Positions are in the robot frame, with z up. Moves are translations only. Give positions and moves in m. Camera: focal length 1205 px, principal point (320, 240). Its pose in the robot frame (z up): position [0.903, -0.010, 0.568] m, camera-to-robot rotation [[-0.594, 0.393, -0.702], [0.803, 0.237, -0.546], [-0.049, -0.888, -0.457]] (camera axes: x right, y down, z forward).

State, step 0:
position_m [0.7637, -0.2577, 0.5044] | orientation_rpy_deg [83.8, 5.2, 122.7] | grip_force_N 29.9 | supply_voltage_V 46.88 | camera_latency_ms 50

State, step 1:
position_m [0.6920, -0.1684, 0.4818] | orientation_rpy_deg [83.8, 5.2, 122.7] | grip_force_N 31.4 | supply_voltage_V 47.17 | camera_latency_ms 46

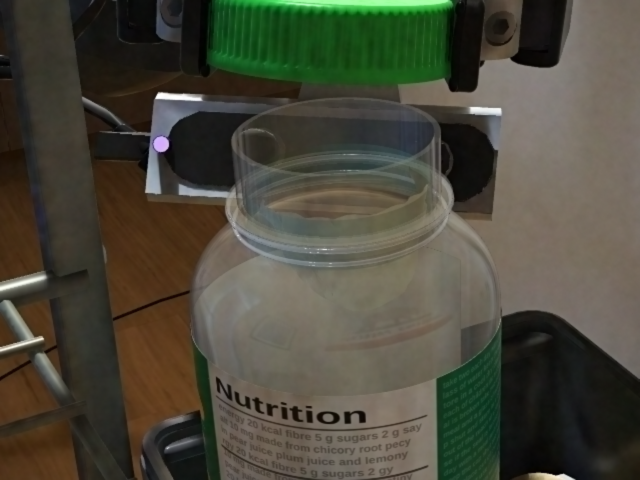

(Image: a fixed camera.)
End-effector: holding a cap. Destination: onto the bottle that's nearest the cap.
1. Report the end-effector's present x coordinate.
0.6920
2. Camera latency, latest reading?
46 ms
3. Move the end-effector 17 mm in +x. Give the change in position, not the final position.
[0.0170, 0.0000, 0.0000]
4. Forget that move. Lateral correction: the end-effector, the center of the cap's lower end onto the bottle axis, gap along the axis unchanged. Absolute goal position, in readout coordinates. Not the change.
[0.6990, -0.1621, 0.4818]
